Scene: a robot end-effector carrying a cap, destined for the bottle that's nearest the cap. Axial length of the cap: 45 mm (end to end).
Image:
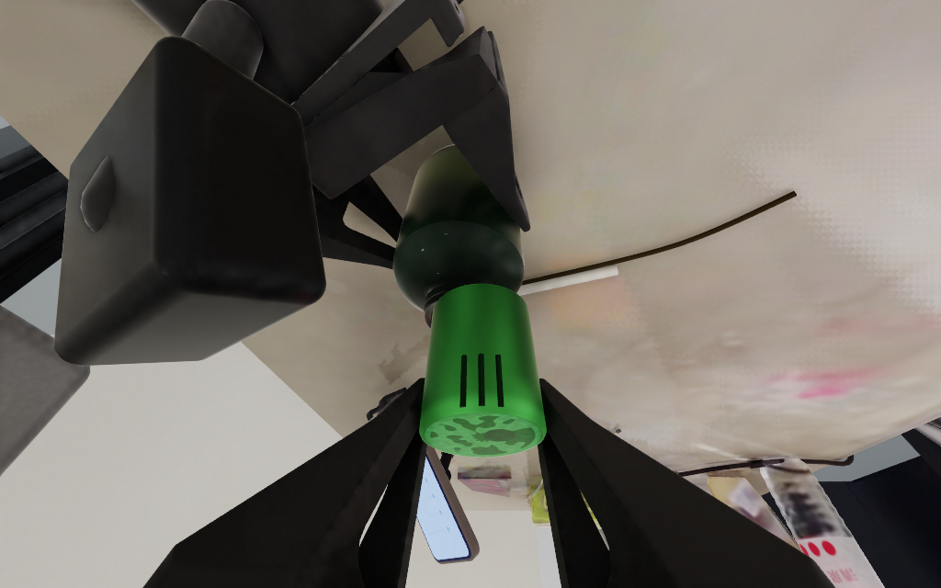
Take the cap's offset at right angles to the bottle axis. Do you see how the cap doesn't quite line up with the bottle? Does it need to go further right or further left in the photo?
It needs to go further left.
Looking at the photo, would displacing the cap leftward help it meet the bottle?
Yes
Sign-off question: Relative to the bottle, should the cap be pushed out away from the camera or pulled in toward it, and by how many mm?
Out away from the camera, 8 mm
